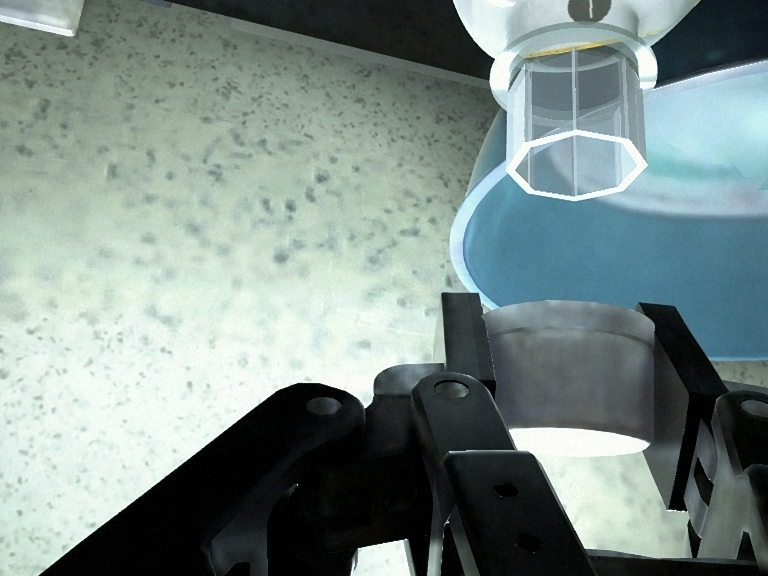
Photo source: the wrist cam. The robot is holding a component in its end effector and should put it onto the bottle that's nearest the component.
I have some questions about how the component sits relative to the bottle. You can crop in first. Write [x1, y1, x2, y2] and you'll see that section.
[318, 90, 768, 540]
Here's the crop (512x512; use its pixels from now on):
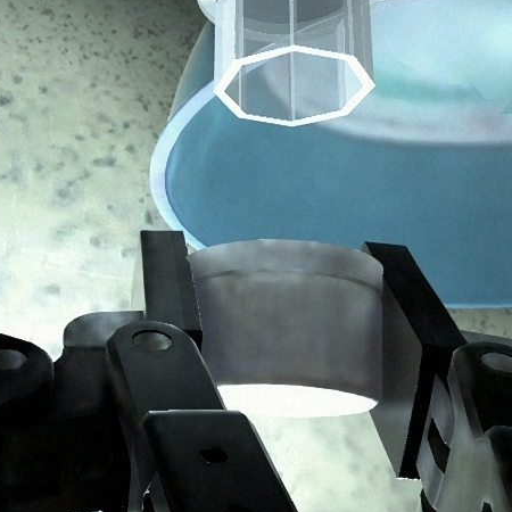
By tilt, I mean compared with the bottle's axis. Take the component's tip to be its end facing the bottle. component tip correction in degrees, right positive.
-2
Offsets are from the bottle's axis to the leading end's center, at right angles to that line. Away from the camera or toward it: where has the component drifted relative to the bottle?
Away from it
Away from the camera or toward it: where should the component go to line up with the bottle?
Toward it
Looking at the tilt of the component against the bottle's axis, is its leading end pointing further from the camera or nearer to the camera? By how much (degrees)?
7° nearer
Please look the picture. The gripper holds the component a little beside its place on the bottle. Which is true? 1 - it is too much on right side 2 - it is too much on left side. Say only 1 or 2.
2
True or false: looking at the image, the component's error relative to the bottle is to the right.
False
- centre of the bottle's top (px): [293, 89]
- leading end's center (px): [279, 265]
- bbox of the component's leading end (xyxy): [179, 238, 382, 287]
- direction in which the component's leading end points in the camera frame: [0.07, -0.96, 0.28]
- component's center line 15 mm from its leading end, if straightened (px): [281, 355]
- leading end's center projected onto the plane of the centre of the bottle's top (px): [276, 94]
